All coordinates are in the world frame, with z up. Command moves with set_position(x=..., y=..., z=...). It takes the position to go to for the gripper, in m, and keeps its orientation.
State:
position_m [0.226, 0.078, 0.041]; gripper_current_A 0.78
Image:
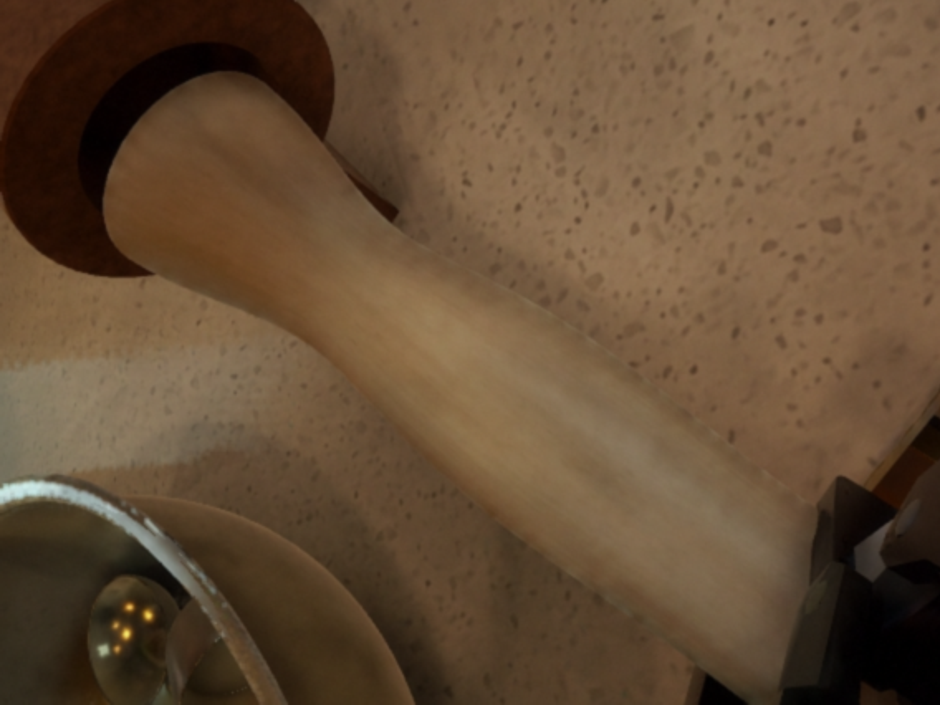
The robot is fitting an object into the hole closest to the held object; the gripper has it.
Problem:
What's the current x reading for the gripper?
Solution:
0.226
